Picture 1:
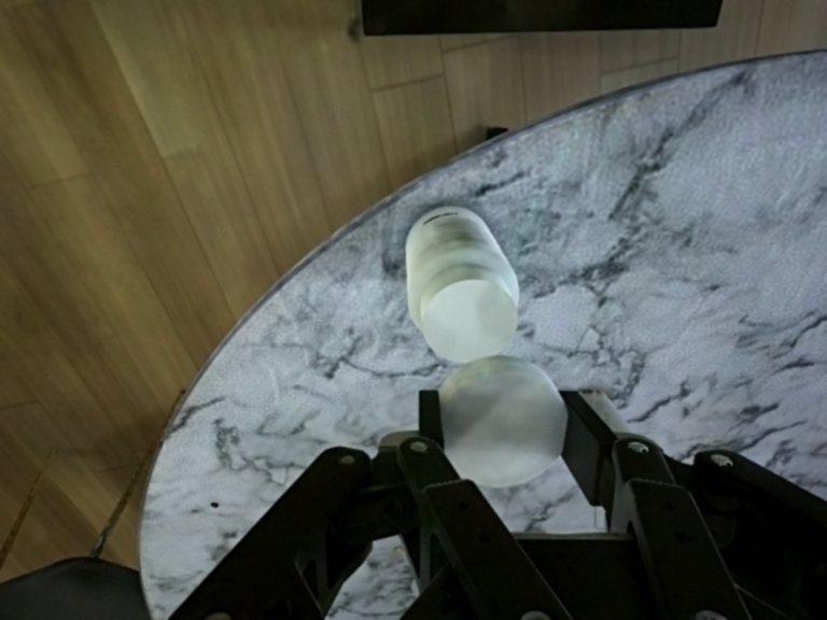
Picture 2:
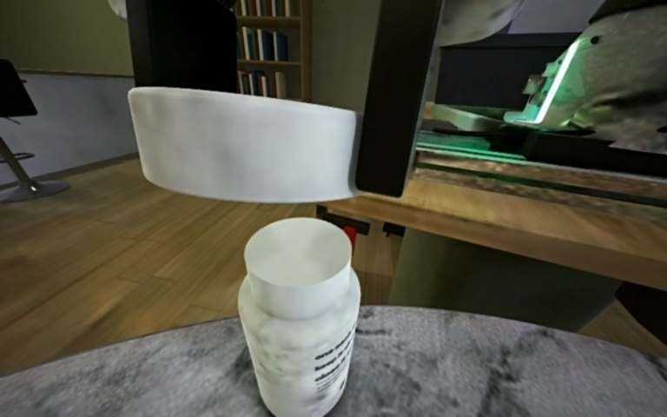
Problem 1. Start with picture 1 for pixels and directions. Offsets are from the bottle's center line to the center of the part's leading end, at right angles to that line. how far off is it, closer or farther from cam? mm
farther, 18.1 mm
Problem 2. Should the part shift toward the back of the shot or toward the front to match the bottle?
Toward the front
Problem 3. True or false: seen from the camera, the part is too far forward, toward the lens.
False
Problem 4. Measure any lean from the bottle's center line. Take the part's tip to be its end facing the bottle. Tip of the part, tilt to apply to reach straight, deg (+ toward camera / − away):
9°
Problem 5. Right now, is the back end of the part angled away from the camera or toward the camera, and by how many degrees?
Toward the camera, 9 degrees
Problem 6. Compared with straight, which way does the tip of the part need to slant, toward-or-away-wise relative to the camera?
Toward the camera
